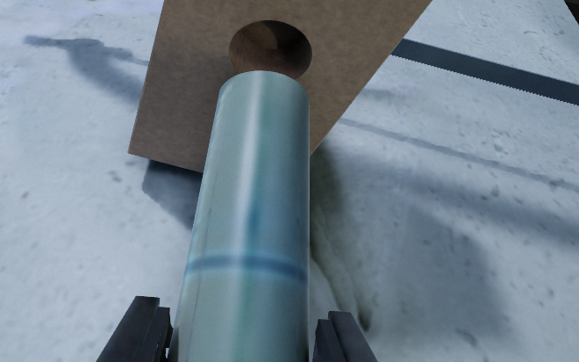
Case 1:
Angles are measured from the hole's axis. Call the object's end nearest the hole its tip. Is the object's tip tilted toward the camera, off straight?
Yes.
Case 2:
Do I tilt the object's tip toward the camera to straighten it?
No.
